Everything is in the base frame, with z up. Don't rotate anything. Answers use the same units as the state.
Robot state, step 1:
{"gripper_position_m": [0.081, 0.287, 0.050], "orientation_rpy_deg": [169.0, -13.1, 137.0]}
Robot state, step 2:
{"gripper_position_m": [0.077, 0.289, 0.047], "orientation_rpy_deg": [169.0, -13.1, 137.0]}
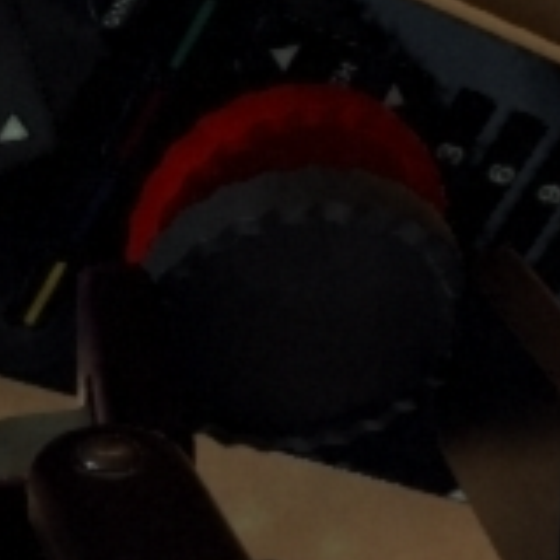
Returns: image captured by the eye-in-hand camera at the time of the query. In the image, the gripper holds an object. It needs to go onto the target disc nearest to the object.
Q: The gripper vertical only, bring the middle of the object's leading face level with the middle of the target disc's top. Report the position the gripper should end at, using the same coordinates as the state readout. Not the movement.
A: [0.077, 0.289, 0.041]

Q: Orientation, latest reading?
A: [169.0, -13.1, 137.0]

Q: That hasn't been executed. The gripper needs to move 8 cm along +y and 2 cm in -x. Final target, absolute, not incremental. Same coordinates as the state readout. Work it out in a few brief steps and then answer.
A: Now at [0.077, 0.289, 0.047]
Move by [-0.020, 0.080, 0.000]
x: 0.077 - 0.020 = 0.057
y: 0.289 + 0.080 = 0.369
z: 0.047 + 0.000 = 0.047
Answer: [0.057, 0.369, 0.047]
